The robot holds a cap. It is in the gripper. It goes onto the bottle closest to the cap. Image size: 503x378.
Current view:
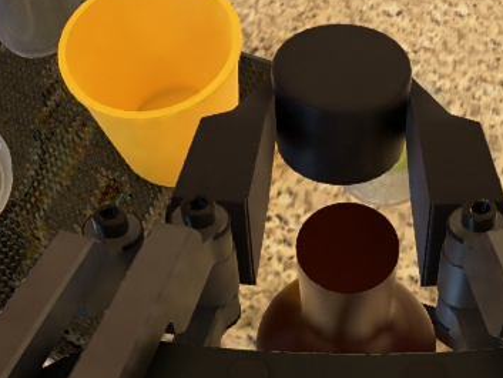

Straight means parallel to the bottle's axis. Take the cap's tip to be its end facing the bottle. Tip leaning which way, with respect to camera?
Toward the camera.
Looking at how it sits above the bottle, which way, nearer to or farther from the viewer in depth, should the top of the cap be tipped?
Toward the viewer
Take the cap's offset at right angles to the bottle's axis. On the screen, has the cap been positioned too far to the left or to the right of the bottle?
It has been positioned too far to the left.
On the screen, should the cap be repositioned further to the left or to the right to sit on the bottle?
It should be repositioned further to the right.
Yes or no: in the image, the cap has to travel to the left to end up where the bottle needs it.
No
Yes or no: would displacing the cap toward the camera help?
Yes
